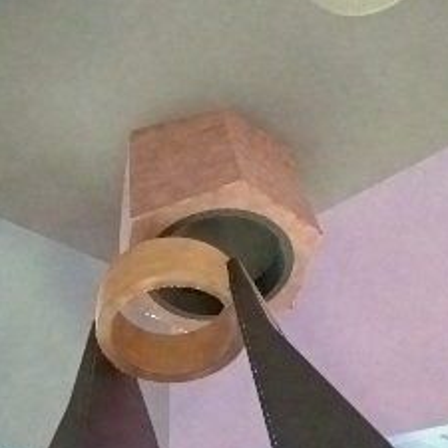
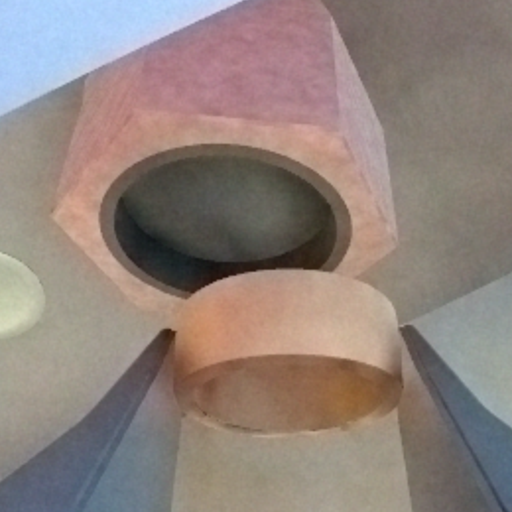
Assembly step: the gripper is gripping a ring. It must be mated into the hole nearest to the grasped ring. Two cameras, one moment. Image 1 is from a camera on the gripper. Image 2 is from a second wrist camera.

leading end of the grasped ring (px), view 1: (171, 293)
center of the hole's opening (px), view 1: (218, 269)
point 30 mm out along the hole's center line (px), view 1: (233, 345)
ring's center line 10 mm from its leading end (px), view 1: (172, 318)
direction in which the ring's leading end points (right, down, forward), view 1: [-0.05, -0.59, 0.81]
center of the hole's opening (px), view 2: (224, 235)
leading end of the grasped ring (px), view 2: (287, 324)
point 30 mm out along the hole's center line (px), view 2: (216, 376)
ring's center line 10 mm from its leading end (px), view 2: (288, 373)
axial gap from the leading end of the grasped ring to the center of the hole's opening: 13 mm
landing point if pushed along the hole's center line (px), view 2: (286, 269)
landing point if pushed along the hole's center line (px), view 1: (168, 263)
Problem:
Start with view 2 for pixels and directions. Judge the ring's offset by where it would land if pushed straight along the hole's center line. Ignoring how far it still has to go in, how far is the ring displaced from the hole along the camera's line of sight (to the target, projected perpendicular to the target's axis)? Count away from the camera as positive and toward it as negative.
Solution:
+10 mm
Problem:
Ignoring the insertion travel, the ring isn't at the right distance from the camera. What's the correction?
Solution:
Bring it closer to the camera.
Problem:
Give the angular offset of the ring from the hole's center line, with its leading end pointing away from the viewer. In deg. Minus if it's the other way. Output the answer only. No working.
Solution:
-4.8
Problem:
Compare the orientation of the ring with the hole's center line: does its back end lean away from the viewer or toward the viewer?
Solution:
away
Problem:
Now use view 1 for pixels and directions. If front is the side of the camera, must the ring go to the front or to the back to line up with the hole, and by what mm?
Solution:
To the back, 6 mm.
